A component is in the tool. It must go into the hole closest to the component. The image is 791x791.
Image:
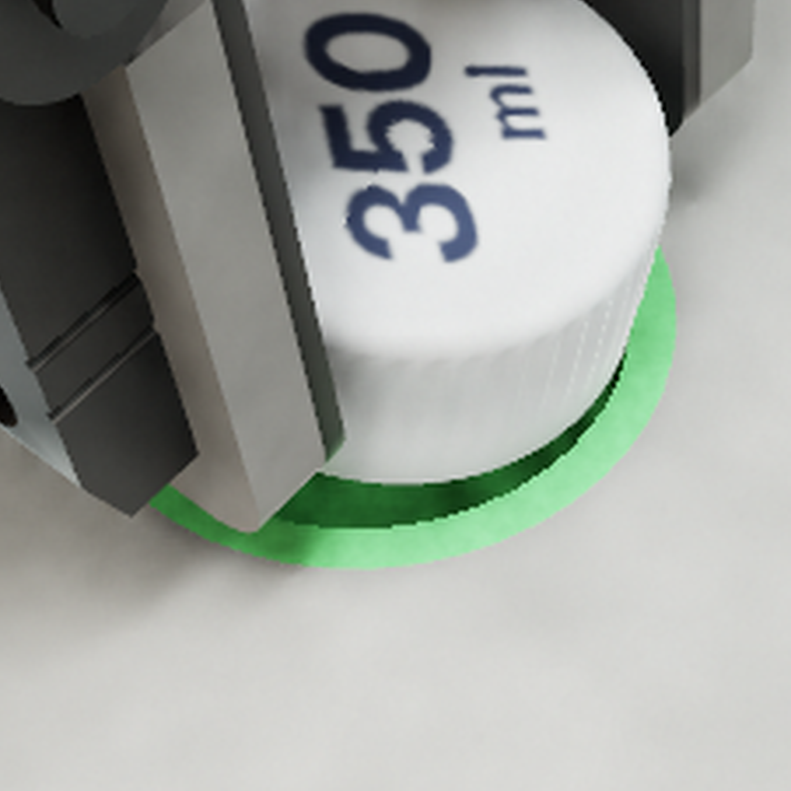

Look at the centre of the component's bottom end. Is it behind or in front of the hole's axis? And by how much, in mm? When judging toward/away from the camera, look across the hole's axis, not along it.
1.1 mm in front
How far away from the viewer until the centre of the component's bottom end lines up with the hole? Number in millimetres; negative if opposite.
1.1
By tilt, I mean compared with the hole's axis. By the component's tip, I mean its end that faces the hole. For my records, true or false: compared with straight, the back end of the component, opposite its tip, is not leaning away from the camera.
True
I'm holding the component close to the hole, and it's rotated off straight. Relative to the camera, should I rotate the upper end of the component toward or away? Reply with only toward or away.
away
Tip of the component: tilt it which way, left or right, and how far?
7° to the right
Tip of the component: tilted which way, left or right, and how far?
7° to the left
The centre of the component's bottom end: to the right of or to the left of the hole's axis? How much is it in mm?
1.6 mm right
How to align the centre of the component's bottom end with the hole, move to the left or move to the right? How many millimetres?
1.6 mm left
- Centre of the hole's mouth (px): [369, 315]
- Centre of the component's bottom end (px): [391, 273]
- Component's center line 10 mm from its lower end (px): [404, 174]
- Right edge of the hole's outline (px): [628, 288]
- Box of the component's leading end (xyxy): [147, 83, 633, 486]
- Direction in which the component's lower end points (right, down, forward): [-0.06, 0.54, 0.84]
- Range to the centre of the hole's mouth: 14.1 cm
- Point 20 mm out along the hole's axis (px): [344, 84]
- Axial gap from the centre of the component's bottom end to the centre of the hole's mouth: 5.0 mm
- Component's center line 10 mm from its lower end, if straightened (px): [380, 158]
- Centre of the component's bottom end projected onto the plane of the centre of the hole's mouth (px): [396, 326]
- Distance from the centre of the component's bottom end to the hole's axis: 2.0 mm
